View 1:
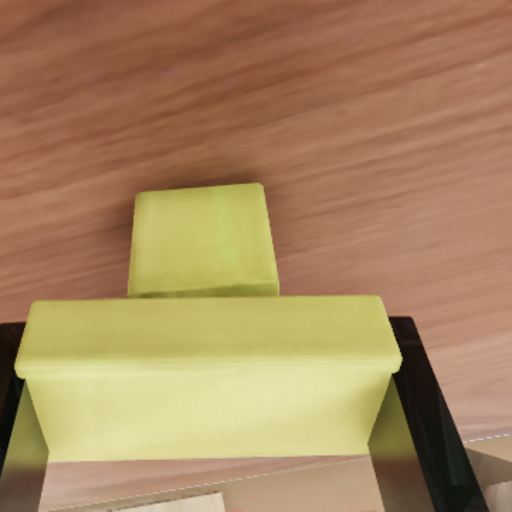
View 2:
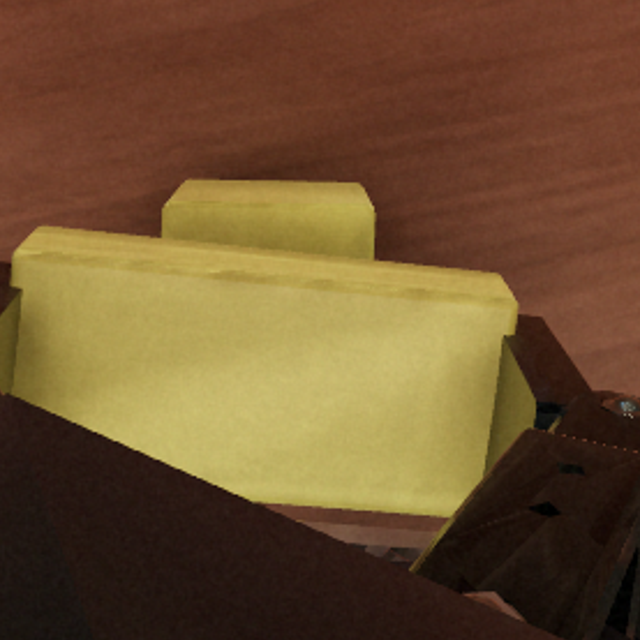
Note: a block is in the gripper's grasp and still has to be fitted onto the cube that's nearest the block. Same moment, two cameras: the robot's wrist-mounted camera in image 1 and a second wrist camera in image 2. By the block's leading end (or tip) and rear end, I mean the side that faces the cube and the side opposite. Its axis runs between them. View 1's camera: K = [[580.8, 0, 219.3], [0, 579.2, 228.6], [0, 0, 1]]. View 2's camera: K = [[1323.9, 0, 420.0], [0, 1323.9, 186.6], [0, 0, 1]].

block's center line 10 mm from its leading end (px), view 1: (208, 392)

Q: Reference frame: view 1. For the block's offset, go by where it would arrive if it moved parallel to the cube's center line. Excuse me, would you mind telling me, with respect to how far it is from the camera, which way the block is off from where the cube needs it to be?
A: Too near the camera

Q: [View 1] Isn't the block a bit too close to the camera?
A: Yes

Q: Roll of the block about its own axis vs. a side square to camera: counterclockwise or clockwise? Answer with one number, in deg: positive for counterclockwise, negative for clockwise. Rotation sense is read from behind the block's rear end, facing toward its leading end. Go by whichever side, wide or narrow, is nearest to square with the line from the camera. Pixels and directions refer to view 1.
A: -1
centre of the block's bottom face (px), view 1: (207, 347)
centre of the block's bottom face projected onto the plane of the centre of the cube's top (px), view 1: (206, 319)
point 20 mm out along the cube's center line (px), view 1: (211, 426)
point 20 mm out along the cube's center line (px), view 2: (262, 340)
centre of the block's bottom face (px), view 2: (261, 354)
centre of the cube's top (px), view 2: (264, 307)

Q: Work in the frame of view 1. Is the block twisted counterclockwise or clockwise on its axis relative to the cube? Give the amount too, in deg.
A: clockwise, 5°

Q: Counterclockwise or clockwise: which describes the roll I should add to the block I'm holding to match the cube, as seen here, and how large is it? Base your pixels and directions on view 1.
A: Counterclockwise, 5°.
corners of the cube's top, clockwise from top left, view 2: (155, 198), (376, 202), (370, 413), (153, 413)

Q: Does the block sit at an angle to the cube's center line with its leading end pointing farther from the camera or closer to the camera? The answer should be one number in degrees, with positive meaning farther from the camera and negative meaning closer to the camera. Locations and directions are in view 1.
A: 4

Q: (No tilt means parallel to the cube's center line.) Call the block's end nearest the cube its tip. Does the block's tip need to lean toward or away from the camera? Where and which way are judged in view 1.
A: It needs to lean toward the camera.
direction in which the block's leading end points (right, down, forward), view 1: [-0.03, -0.64, 0.77]

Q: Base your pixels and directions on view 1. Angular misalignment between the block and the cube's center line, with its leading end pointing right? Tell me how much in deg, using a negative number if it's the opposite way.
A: 0
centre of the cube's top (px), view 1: (208, 334)
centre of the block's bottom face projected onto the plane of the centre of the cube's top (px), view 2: (262, 343)

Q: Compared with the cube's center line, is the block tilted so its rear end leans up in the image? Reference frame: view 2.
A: no
